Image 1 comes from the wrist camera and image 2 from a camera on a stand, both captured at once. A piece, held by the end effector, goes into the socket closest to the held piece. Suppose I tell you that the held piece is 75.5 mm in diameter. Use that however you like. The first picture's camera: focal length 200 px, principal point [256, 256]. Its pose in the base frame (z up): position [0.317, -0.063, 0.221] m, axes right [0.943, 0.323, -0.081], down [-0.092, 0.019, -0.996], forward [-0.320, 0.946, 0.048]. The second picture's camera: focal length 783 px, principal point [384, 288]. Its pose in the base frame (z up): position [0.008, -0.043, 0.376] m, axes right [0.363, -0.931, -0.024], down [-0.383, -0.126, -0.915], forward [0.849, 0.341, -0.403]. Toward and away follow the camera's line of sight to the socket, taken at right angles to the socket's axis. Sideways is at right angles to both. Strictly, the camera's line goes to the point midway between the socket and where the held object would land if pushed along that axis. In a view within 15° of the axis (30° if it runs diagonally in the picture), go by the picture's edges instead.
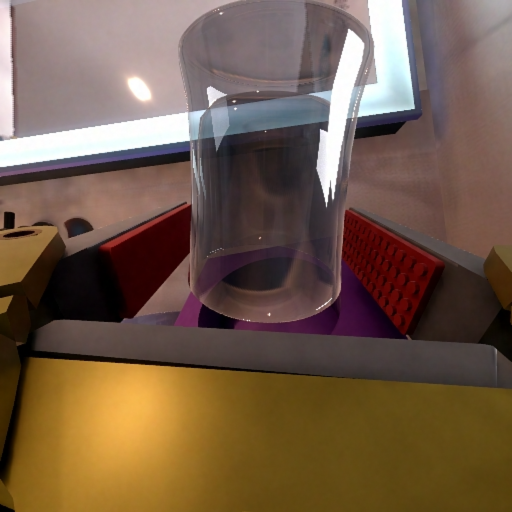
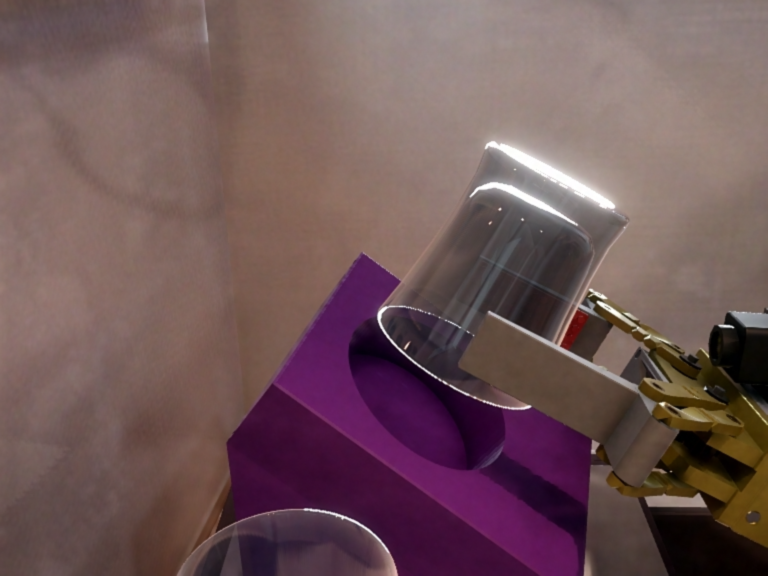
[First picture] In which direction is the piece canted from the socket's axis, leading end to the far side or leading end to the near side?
near side
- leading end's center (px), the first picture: [263, 271]
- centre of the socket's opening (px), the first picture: [264, 298]
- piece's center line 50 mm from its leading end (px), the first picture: [269, 167]
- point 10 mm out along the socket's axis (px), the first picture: [260, 285]
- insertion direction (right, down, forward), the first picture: [0.26, 0.81, 0.52]
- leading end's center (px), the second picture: [456, 354]
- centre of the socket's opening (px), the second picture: [429, 387]
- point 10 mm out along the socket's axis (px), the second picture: [443, 373]
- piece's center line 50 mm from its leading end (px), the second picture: [516, 252]
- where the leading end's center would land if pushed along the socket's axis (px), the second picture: [430, 381]
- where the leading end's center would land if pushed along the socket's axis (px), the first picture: [271, 297]
